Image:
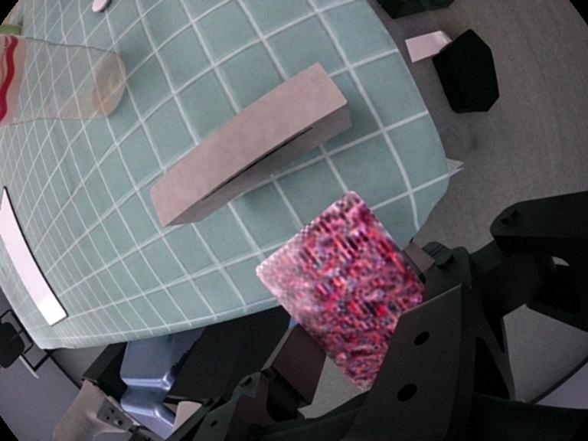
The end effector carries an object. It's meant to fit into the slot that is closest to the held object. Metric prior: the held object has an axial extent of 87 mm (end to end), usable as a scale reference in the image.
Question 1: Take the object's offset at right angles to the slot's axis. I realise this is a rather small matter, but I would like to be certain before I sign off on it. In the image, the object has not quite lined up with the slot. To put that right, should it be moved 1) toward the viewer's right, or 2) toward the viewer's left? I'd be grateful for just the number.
2

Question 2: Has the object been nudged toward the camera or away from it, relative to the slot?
Away from it

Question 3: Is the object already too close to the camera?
No

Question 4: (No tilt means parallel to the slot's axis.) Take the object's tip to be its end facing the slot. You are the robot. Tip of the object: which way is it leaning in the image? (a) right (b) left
b

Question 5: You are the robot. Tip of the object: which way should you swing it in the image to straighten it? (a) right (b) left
a
